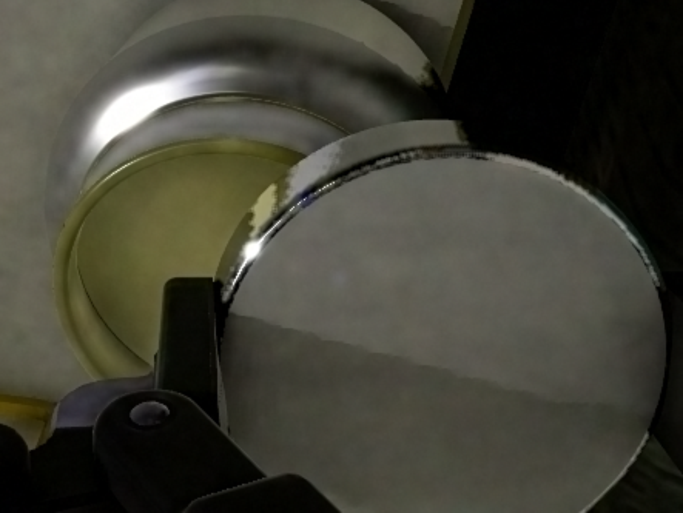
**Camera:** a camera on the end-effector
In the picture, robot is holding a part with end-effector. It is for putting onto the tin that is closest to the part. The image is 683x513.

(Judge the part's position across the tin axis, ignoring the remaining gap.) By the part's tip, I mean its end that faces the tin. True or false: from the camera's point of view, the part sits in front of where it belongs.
True
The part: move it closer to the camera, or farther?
Farther
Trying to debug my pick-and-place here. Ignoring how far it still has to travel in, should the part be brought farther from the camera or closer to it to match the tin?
Farther
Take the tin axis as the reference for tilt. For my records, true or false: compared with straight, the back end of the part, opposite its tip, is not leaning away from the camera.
True
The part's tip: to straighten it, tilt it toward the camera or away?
Toward, by 11.4°.
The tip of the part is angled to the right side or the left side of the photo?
It is angled to the left side.
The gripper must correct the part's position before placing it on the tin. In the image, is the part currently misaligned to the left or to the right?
To the right
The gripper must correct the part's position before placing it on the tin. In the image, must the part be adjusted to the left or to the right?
To the left
